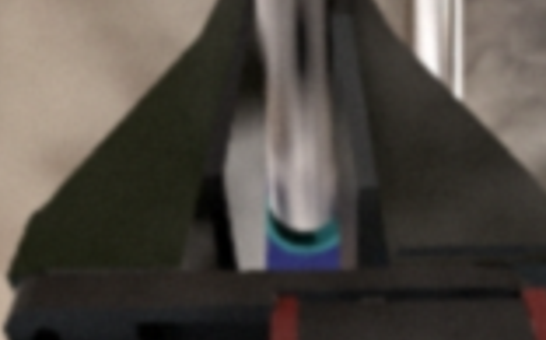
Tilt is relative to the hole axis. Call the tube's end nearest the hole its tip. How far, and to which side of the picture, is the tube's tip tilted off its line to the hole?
3° to the left

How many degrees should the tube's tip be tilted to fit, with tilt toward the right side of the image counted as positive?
3°

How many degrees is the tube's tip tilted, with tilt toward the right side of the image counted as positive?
-3°

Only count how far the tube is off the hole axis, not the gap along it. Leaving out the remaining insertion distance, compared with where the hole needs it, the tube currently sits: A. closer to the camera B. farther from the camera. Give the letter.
B

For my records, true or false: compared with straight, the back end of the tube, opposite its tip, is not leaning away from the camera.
True
